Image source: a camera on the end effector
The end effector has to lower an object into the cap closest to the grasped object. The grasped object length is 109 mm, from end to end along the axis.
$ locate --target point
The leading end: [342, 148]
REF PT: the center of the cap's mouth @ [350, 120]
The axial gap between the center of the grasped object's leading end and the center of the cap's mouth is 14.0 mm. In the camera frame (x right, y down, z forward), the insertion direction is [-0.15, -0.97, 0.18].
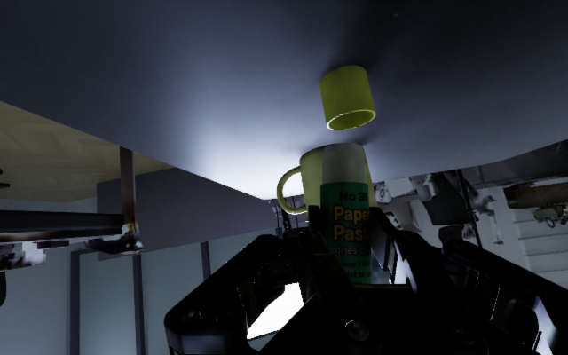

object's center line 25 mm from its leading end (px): [343, 186]
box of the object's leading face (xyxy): [323, 142, 362, 153]
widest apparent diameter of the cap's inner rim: 46 px
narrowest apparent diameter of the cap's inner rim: 15 px
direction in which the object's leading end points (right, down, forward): [0.02, -0.98, 0.18]
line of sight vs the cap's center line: 70°
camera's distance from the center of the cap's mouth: 17.0 cm
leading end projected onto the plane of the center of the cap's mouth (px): [338, 128]
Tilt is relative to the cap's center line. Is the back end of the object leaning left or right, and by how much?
Left, 9°
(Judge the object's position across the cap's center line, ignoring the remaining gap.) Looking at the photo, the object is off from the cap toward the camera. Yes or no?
No
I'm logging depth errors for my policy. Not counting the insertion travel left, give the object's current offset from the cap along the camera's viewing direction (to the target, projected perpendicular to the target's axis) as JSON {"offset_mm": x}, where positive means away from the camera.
{"offset_mm": 7.8}
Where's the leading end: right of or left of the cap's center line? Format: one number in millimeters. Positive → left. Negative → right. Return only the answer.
8.2
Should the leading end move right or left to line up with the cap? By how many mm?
8.2 mm right
